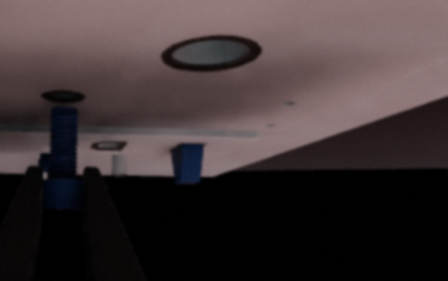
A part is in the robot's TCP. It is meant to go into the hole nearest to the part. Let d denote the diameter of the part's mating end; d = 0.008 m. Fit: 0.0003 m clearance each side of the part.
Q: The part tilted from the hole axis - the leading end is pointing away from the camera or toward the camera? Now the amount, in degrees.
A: 2 degrees toward

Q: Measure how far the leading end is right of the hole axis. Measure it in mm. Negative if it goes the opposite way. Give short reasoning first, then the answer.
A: Leading end at [64, 109], hole at [63, 96]
Gap along the axis ≈ 4.7 mm
Pushed straight in, it lands at [64, 93]
Its miss has a component of 1.4 px right
Scale that way ≈ 3.45 px/mm
Offset = 1.4 / 3.45 = 0.4 mm
So: 0.4

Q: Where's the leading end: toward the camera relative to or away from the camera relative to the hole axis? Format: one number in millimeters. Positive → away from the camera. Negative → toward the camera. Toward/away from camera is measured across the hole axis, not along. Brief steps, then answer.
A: Leading end at [64, 109], hole at [63, 96]
Gap along the axis ≈ 4.7 mm
Pushed straight in, it lands at [64, 93]
Its miss has a component of 3.0 px toward the camera
Scale that way ≈ 0.97 px/mm
Offset = 3.0 / 0.97 = 3.1 mm
So: -3.1

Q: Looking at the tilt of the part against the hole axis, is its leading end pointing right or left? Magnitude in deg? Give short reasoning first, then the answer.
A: Leading end at [64, 109]
20 mm back along its center line: [62, 179]
If it were straight, that would be at [63, 179]
The difference has a component of 0.5 px left
At about 3.58 px/mm, that's 0.5 / 3.58 = 0.1 mm
Its rear end leans asin(0.1 / 20) = 0° that way
So: 0 degrees
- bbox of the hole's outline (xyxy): [48, 92, 78, 100]
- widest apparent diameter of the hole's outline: 30 px
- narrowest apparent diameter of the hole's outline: 8 px
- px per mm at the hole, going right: 3.4
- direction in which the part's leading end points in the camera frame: [0.01, -0.99, 0.12]
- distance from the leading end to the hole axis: 3.2 mm
